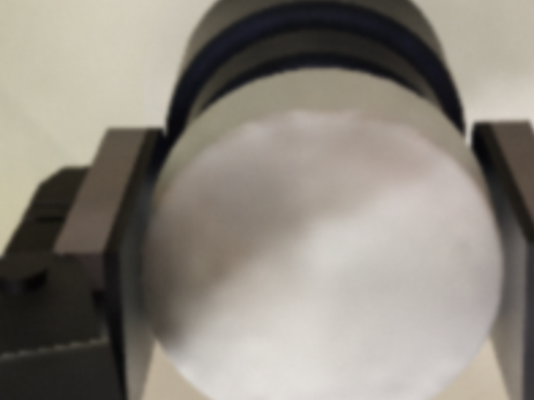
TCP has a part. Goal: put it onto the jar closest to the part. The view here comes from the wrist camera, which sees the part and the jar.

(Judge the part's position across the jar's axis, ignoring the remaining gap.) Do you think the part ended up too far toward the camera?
No
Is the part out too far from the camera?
Yes
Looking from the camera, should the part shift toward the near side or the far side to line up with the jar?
Near side
